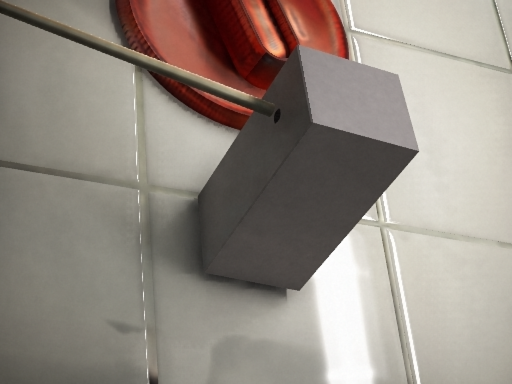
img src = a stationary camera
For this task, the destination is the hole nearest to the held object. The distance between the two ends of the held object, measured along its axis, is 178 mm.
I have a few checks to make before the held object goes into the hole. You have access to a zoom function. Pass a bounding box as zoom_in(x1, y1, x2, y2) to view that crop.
zoom_in(150, 50, 290, 190)
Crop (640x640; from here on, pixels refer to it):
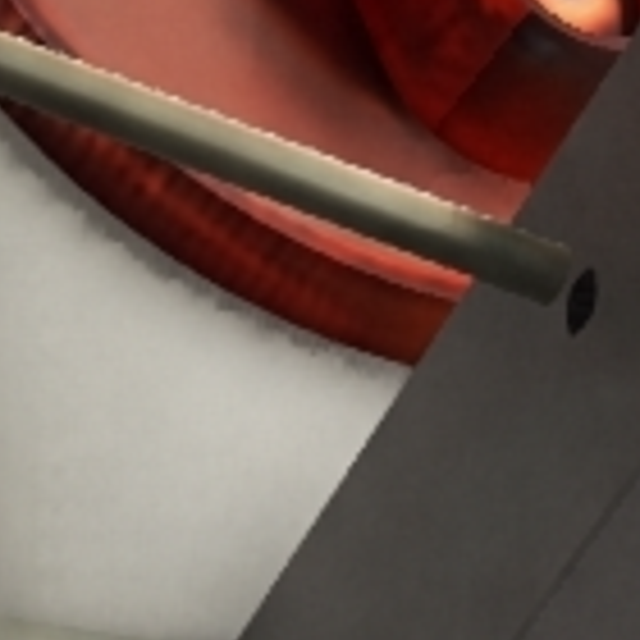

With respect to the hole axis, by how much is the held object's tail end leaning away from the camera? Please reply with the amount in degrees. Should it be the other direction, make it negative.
4

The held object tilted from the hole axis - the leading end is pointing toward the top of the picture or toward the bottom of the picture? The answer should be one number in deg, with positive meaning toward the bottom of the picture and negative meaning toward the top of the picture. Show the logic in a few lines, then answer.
Leading end at [556, 276]
30 mm back along its center line: [199, 139]
If it were straight, that would be at [194, 178]
The difference has a component of 39.3 px toward the top of the picture
At about 13.59 px/mm, that's 39.3 / 13.59 = 2.9 mm
Its tail end leans asin(2.9 / 30) = 6° that way, so its leading end points toward the bottom of the picture
Answer: 6

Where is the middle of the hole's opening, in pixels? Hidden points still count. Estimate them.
[581, 301]

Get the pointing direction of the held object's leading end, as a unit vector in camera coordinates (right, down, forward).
[0.89, 0.31, 0.34]

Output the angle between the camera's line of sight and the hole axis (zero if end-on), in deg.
67 degrees

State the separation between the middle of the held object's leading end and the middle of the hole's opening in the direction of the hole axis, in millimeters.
3.5 mm

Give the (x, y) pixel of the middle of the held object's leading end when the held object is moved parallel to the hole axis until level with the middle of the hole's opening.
[597, 287]
